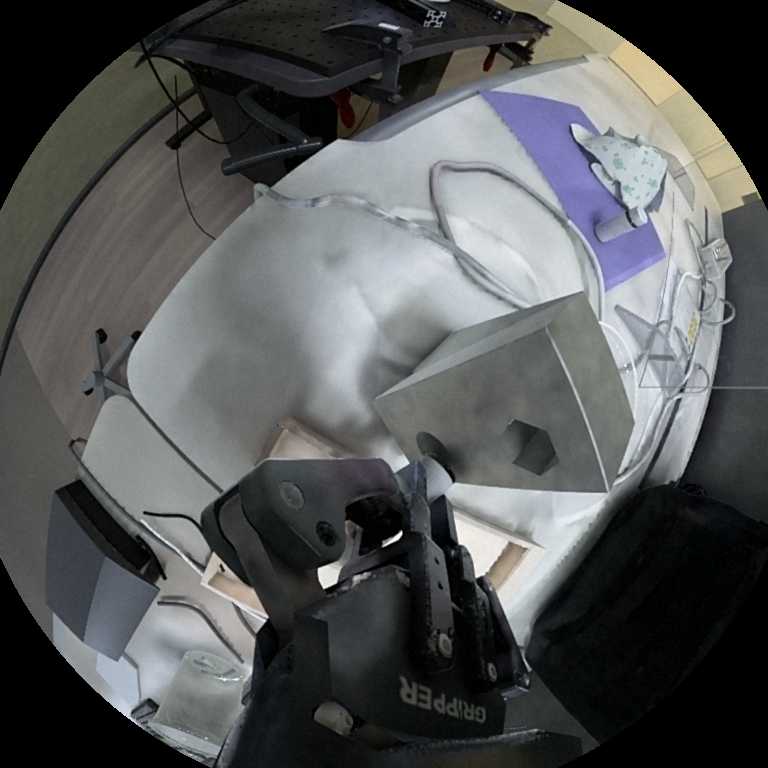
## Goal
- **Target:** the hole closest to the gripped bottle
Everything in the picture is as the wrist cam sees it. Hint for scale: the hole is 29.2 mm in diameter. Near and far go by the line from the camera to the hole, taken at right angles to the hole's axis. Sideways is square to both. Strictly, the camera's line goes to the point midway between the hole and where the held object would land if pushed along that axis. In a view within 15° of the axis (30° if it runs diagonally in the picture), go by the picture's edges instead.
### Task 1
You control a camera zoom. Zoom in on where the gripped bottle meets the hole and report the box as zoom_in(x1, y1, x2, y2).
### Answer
zoom_in(320, 380, 530, 590)
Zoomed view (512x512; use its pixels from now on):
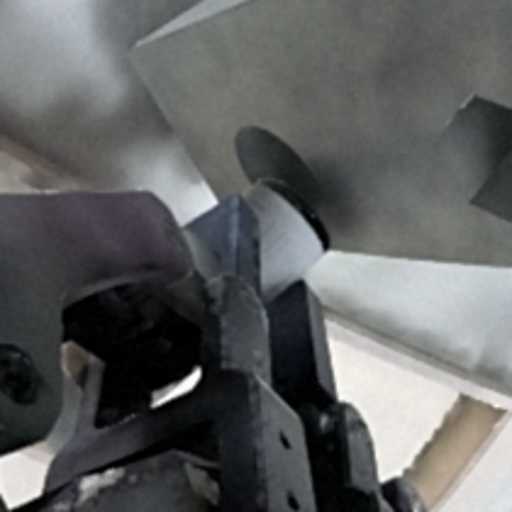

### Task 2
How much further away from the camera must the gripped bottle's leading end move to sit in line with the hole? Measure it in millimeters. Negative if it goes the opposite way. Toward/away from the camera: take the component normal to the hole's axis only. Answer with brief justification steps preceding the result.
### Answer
Leading end at (298, 211), hole at (277, 175)
Gap along the axis ≈ 3.3 mm
Pushed straight in, it lands at (307, 202)
Its miss has a component of 4.8 px closer to the camera
Scale that way ≈ 1.9 px/mm
Offset = 4.8 / 1.9 = 2.5 mm
=> 2.5

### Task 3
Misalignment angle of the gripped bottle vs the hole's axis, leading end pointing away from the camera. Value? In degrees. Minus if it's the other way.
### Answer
-10

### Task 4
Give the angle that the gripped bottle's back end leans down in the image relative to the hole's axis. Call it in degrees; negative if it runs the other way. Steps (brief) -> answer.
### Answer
Leading end at (298, 211)
50 mm back along its center line: (134, 354)
If it were straight, that would be at (134, 349)
The difference has a component of 5.8 px down in the image
At about 4.56 px/mm, that's 5.8 / 4.56 = 1.3 mm
Its back end leans asin(1.3 / 50) = 1° that way, so its leading end points up in the image
=> 1
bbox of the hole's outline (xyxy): [234, 125, 323, 223]
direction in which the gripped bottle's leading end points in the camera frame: [0.76, -0.57, 0.31]
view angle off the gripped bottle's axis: 74 degrees
